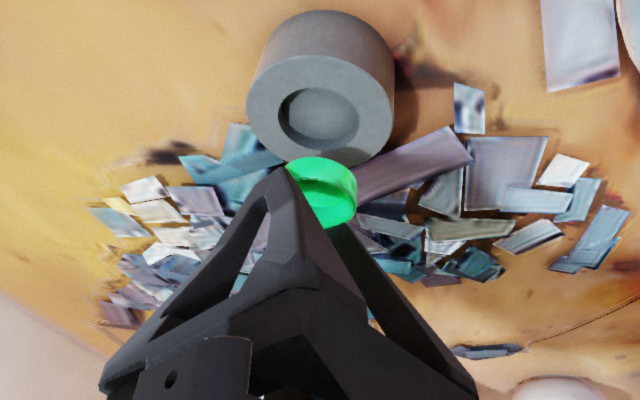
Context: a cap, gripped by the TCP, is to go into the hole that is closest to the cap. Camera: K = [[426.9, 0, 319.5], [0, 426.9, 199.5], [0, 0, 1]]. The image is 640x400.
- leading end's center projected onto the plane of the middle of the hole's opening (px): (324, 144)
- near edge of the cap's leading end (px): (323, 155)
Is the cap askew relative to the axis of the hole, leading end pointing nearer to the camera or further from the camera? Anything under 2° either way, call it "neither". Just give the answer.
neither
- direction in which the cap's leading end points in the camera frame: [0.12, -0.78, 0.61]
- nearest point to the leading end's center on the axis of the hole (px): (311, 159)
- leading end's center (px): (318, 182)
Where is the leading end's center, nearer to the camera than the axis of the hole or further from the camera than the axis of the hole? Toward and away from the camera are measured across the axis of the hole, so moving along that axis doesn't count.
further
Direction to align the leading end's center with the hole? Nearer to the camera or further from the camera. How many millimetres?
12 mm nearer
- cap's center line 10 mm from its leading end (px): (314, 203)
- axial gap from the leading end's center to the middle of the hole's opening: 20 mm
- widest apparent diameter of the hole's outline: 82 px
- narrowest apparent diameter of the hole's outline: 62 px
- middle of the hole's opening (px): (318, 121)
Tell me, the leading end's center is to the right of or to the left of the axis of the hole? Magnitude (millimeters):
4 mm right
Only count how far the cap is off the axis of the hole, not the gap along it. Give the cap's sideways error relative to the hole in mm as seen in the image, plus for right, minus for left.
+4 mm
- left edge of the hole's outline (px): (277, 114)
